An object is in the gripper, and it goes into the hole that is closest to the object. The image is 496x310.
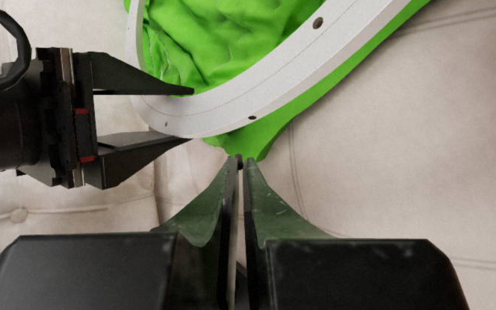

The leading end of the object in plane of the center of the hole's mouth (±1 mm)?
No
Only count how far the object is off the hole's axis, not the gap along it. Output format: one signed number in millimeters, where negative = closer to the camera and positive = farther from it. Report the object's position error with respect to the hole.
-3.4
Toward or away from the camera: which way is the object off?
Toward the camera
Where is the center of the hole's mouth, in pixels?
(252, 117)
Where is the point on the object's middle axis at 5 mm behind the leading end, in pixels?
(238, 164)
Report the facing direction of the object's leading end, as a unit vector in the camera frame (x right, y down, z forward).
[-0.04, -0.67, 0.74]
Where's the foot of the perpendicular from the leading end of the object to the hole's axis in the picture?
(253, 158)
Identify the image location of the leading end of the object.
(238, 156)
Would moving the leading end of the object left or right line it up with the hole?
Right
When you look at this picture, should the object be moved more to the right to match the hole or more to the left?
right
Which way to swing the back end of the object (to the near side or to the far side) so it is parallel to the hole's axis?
Far side
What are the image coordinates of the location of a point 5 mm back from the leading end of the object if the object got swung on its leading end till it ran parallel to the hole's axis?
(238, 166)
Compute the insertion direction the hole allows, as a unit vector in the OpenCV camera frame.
[-0.01, -0.93, 0.37]
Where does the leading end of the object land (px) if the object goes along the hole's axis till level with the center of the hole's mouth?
(237, 115)
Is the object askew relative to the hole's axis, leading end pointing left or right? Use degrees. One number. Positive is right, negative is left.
-2
